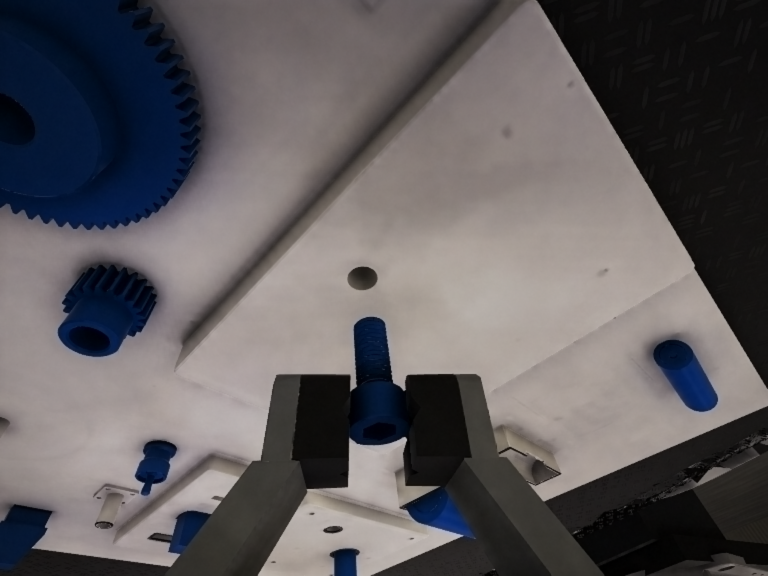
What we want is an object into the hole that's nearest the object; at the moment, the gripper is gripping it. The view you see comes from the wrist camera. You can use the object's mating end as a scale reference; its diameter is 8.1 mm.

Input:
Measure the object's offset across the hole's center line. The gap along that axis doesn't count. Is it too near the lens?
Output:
Yes
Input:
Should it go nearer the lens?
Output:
No
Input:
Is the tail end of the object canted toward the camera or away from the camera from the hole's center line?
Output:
Away
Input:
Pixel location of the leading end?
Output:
(369, 326)
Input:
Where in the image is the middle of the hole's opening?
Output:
(362, 278)
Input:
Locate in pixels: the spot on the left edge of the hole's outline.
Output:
(347, 280)
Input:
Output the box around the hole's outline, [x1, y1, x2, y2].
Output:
[347, 267, 377, 290]
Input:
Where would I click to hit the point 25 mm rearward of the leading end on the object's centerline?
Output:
(377, 417)
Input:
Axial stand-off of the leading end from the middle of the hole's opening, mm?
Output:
23.4 mm
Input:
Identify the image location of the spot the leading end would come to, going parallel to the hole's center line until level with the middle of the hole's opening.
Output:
(363, 270)
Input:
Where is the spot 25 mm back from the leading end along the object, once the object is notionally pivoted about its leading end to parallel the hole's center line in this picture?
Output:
(378, 414)
